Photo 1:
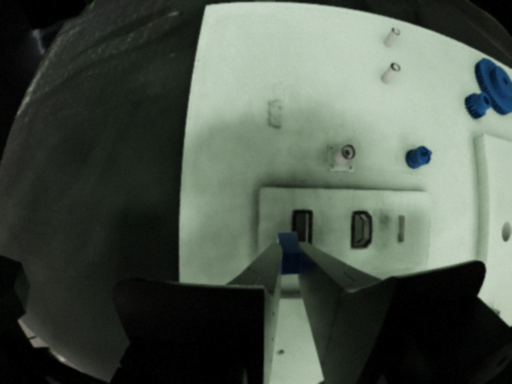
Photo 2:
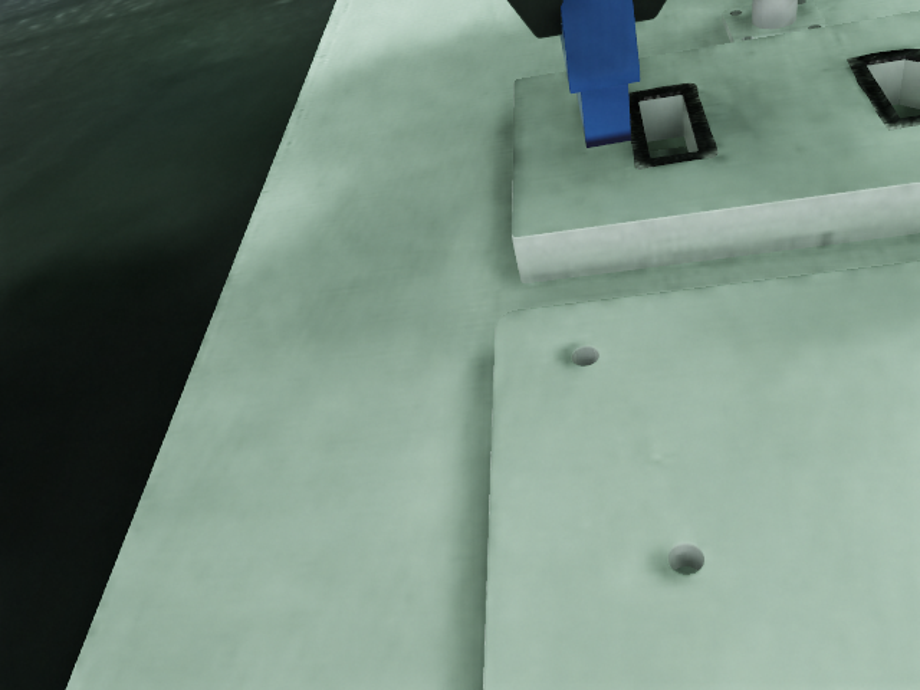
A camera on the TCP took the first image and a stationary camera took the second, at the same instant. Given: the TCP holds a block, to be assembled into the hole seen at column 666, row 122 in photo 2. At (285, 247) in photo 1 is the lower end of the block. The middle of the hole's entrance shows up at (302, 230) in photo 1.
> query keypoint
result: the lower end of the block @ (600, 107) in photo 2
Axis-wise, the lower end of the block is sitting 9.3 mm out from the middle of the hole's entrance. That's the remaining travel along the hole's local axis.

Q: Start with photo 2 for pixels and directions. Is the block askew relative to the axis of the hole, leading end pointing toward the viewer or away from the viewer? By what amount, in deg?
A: Away, 6°
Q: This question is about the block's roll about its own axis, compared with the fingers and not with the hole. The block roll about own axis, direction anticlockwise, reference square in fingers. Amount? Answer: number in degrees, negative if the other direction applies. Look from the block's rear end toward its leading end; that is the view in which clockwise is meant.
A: 1
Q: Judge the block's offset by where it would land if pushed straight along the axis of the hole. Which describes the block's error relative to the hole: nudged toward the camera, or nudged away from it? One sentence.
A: It's nudged toward the camera.
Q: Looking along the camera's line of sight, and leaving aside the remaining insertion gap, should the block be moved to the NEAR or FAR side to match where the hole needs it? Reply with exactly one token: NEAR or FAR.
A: FAR
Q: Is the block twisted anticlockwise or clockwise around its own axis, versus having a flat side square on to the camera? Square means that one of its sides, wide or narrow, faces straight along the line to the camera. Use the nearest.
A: Anticlockwise
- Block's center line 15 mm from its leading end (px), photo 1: (287, 255)
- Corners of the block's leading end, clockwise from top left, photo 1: (279, 231), (290, 230), (290, 263), (279, 264)
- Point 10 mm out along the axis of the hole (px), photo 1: (304, 232)
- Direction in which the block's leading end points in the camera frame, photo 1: [0.03, -0.03, 1.00]
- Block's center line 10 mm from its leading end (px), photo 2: (595, 46)
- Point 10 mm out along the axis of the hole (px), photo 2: (663, 64)
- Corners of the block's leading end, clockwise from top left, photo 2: (573, 76), (613, 69), (631, 140), (586, 148)
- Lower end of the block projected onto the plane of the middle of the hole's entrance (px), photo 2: (606, 161)
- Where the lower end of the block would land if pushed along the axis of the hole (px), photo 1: (283, 245)
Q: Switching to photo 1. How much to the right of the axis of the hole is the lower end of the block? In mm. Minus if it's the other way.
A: -10
